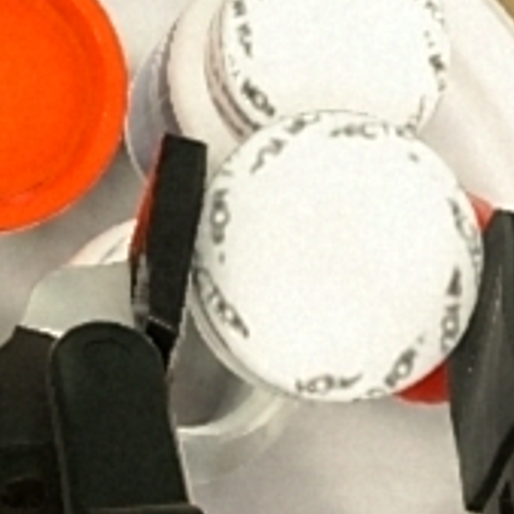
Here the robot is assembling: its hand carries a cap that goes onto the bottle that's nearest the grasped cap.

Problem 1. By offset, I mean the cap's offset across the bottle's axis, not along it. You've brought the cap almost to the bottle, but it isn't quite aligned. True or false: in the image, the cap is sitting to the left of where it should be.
False
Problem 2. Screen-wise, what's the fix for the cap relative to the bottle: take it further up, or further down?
Take it further down on the screen.
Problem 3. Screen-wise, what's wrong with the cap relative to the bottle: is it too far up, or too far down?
It's too far up on the screen.
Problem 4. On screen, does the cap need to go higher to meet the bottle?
No
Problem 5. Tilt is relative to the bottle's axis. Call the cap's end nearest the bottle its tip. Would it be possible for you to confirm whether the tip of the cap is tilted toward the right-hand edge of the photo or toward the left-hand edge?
It is tilted toward the right-hand edge.
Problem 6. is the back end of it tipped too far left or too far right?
left
